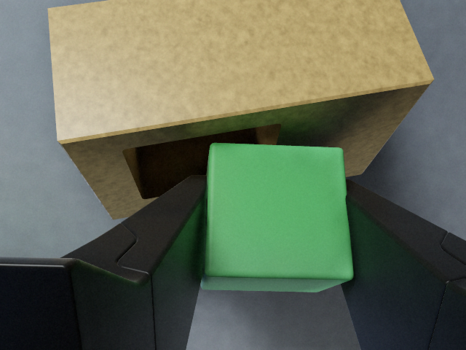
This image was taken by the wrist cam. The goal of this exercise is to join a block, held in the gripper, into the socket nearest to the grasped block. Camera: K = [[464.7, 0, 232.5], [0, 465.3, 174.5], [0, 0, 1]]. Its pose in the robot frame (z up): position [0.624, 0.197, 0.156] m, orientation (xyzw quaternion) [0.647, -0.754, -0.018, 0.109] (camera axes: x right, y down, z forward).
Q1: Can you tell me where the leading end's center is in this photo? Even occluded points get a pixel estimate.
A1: (268,160)
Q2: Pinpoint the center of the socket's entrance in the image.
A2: (204,165)
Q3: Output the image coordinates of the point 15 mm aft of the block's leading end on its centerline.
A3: (269,221)
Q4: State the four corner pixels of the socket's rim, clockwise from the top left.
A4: (121,149), (282,122), (267,177), (142,199)
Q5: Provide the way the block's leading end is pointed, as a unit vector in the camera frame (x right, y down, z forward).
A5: [0.01, -0.94, 0.34]
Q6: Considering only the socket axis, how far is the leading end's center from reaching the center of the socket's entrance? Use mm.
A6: 2.4 mm
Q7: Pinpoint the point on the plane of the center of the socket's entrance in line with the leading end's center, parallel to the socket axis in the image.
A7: (266,151)
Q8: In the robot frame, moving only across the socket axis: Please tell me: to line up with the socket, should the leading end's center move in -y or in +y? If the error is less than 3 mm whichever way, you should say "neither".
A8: +y
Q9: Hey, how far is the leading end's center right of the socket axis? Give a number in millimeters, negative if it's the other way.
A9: 15.3
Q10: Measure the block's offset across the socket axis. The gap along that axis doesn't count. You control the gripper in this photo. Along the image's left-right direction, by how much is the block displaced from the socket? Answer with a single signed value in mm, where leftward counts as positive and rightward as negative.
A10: -15.3 mm
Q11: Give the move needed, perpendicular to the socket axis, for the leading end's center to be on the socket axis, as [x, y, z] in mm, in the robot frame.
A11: [-1.2, 15.2, -1.5]
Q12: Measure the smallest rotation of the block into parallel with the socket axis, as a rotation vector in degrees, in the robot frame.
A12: [7, 3, 10]
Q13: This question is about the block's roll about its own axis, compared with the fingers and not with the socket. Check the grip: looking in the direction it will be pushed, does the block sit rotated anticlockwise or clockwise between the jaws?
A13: It sits rotated clockwise between the jaws.
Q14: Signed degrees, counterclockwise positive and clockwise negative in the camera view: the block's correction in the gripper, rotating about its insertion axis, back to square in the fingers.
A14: 5°
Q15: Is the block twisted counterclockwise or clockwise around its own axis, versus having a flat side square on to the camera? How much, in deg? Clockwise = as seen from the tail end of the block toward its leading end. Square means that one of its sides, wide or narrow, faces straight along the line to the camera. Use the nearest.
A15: 10° clockwise
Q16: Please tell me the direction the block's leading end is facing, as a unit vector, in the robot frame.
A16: [0.85, -0.20, -0.49]
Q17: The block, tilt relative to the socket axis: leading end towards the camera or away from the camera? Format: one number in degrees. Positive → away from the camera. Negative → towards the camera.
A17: -1
